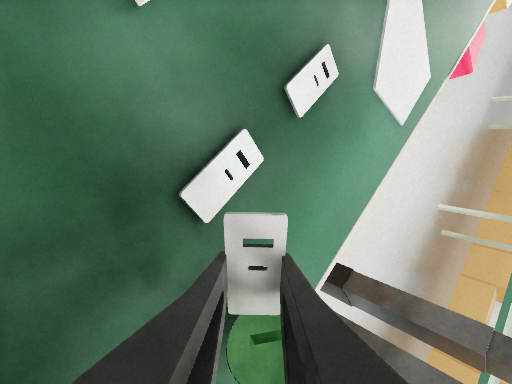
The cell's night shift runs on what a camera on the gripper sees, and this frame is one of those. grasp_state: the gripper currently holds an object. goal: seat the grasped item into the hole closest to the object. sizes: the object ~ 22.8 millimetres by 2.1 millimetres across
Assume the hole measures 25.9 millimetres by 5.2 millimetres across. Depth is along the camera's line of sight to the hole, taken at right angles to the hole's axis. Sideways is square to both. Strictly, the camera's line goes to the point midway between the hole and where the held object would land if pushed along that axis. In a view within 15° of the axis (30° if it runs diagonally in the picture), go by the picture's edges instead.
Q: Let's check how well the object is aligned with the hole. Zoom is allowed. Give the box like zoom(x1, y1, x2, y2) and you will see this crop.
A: zoom(150, 164, 370, 384)
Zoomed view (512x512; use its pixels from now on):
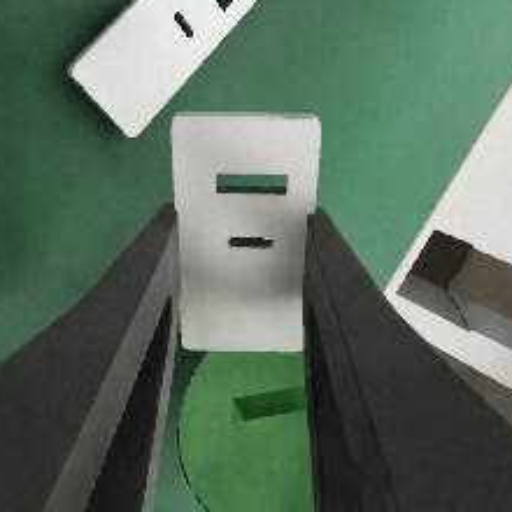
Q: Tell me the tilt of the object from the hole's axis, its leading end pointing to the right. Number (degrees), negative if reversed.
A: -18
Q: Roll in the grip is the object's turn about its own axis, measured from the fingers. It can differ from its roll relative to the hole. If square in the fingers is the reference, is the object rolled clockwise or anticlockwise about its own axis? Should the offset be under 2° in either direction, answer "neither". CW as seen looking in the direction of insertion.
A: neither
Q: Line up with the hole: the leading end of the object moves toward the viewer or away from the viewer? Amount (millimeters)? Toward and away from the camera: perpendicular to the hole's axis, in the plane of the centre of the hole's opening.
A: Toward, 1.9 mm
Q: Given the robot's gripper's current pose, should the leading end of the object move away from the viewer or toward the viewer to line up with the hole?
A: Toward
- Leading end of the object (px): (242, 346)
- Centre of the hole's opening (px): (293, 399)
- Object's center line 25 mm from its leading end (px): (244, 245)
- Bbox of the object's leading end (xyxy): [182, 340, 303, 352]
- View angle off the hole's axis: 36°
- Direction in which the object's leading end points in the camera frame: [-0.01, 0.89, 0.46]
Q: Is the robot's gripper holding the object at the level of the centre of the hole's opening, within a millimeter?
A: No
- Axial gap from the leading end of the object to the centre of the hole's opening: 17.9 mm
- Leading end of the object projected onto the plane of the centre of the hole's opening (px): (271, 402)
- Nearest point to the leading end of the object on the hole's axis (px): (266, 342)
